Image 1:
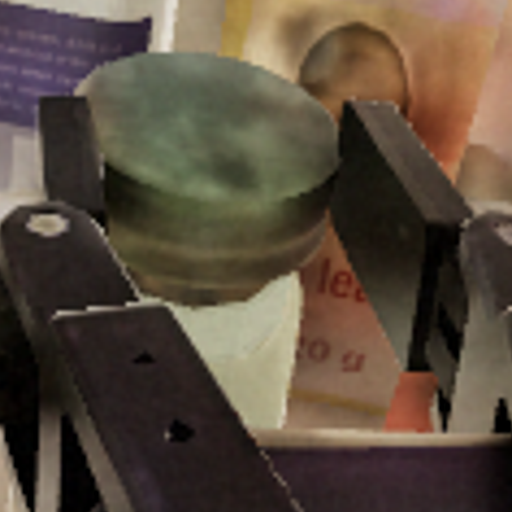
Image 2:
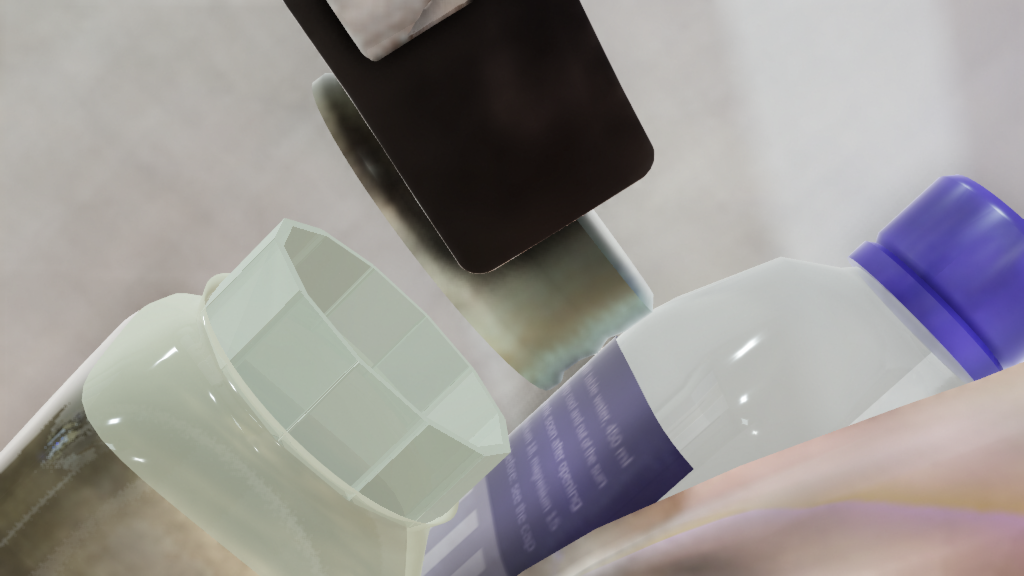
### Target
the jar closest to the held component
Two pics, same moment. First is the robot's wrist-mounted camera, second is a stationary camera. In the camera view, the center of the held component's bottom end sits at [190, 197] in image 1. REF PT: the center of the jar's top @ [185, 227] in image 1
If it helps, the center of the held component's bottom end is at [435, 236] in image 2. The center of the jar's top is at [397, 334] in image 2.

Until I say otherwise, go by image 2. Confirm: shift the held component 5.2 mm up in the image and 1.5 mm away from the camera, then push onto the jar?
No. That move goes the wrong way. Swing the held component's back end 8° up in the image, pivoting on its leading end. Move the held component 5.2 mm down in the image and 1.5 mm away from the camera. Then slide it straight on.
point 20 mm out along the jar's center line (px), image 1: [199, 139]
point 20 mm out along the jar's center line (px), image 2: [515, 219]
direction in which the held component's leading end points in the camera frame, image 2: [-0.80, 0.59, 0.12]
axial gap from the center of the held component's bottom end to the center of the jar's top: 12.0 mm
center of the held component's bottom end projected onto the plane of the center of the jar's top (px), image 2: [365, 306]
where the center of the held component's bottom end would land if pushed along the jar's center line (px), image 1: [182, 249]
